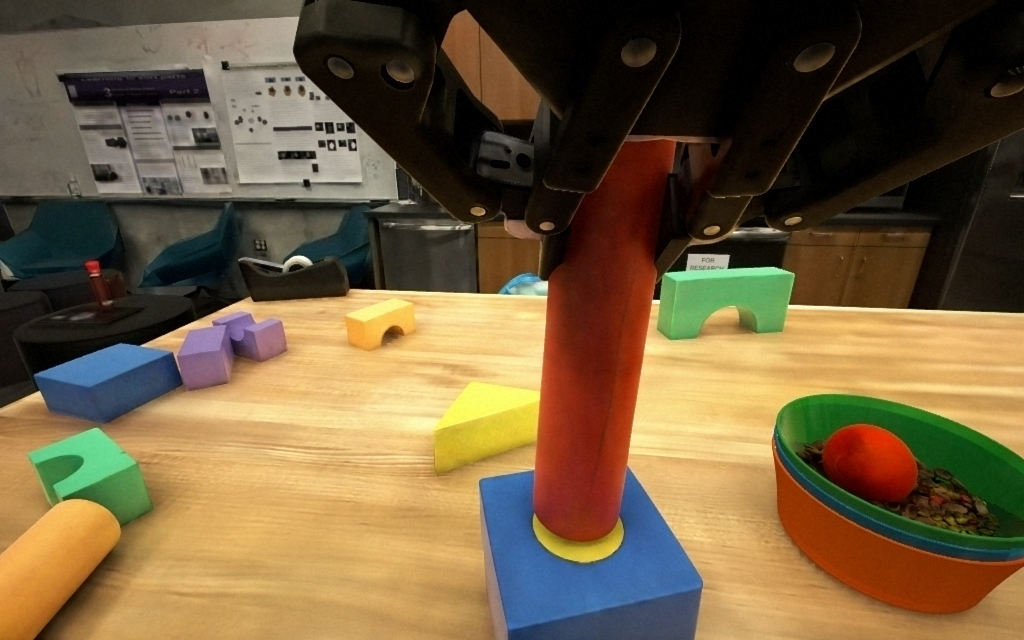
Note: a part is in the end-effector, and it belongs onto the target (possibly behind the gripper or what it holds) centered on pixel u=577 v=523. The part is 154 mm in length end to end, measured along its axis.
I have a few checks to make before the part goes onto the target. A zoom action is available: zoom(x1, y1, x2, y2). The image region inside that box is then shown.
zoom(310, 130, 770, 590)
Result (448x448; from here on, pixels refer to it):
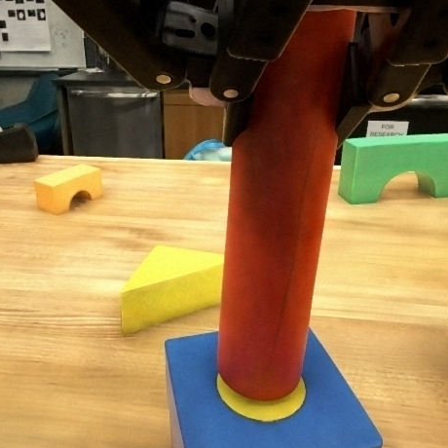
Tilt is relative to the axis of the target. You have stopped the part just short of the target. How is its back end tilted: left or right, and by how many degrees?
Right, 3°
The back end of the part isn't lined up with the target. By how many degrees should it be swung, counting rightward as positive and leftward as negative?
-3°
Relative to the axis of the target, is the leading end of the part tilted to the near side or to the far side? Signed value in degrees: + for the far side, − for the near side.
1
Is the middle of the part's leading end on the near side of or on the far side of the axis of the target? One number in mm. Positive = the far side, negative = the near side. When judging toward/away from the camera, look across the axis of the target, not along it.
6.0
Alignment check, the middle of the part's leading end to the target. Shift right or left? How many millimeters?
1.5 mm right
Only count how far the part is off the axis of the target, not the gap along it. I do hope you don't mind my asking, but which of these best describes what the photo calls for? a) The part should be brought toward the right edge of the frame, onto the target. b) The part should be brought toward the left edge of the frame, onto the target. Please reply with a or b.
a
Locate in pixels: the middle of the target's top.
[260, 382]
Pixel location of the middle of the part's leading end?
[258, 367]
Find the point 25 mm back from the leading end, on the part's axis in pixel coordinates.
[263, 323]
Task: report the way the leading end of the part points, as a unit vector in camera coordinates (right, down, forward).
[-0.04, 0.92, 0.39]
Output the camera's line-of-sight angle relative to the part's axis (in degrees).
45
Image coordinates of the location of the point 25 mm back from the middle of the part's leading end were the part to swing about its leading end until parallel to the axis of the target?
[260, 321]
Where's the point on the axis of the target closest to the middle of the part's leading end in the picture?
[261, 377]
